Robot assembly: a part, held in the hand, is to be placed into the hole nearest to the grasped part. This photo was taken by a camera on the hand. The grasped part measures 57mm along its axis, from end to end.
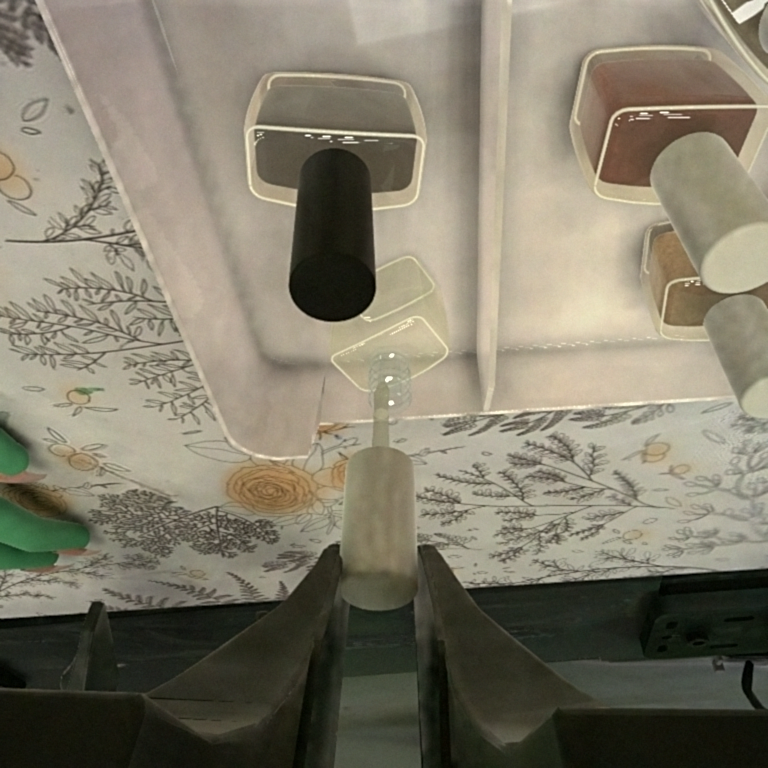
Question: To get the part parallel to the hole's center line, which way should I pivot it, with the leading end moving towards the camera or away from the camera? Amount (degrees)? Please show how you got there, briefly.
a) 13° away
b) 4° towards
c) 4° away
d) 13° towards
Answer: If it were straight, the part would be seen about 48° from end-on
It's seen about 44° from end-on
Its back end leans 48 - 44 = 4° towards the camera, so its leading end points away from the camera
Answer: b

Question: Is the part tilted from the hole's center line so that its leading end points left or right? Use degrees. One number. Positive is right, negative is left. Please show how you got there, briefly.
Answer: Leading end at x=381, y=385
50 mm back along its center line: x=378, y=558
If it were straight, that would be at x=382, y=568
The difference has a component of 4.2 px left
At about 4.98 px/mm, that's 4.2 / 4.98 = 0.8 mm
Its back end leans asin(0.8 / 50) = 1° that way, so its leading end points right
Answer: 1

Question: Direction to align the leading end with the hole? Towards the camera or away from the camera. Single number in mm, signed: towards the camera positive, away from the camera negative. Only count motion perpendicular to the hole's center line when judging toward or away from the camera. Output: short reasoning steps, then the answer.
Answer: Leading end at x=381, y=385, hole at x=390, y=402
Gap along the axis ≈ 0.5 mm
Pushed straight in, it lands at x=381, y=383
Its miss has a component of 18.7 px towards the camera
Scale that way ≈ 2.57 px/mm
Offset = 18.7 / 2.57 = 7.3 mm
Answer: -7.3
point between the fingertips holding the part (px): x=378, y=535
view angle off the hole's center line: 49°
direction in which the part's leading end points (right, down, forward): [0.01, -0.69, 0.73]
